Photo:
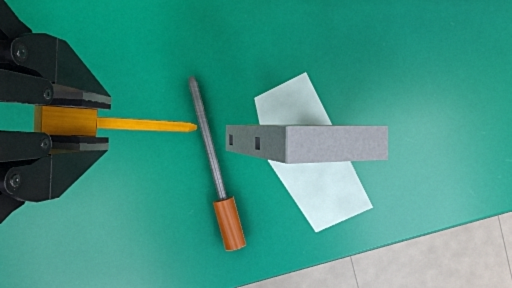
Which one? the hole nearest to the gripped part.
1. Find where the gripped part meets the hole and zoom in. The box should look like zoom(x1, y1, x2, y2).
zoom(130, 70, 250, 190)
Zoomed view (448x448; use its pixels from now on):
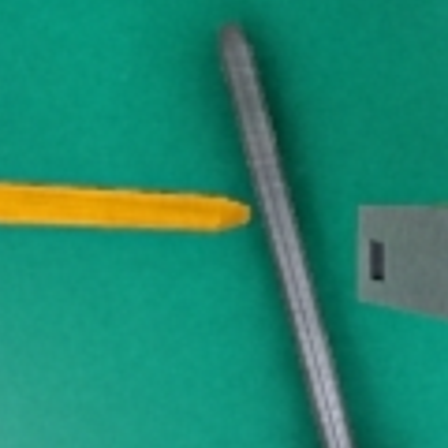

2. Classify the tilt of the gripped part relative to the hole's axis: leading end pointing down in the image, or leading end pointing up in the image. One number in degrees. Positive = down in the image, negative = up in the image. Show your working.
Leading end at (245, 213)
30 mm back along its center line: (49, 204)
If it were straight, that would be at (27, 214)
The difference has a component of 8.8 px up in the image
At about 7.57 px/mm, that's 8.8 / 7.57 = 1.2 mm
Its rear end leans asin(1.2 / 30) = 2° that way, so its leading end points down in the image
Answer: 2

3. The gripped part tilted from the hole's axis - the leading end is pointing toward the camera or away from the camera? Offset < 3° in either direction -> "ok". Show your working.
If it were straight, the gripped part would be seen about 76° from end-on
It's seen about 57° from end-on
Its rear end leans 76 - 57 = 19° toward the camera, so its leading end points away from the camera
Answer: Away
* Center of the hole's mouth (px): (377, 260)
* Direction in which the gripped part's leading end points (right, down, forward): [0.74, 0.01, 0.67]
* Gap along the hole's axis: 18.1 mm
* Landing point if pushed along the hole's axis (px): (365, 213)
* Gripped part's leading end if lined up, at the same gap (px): (254, 263)
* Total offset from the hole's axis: 8.5 mm
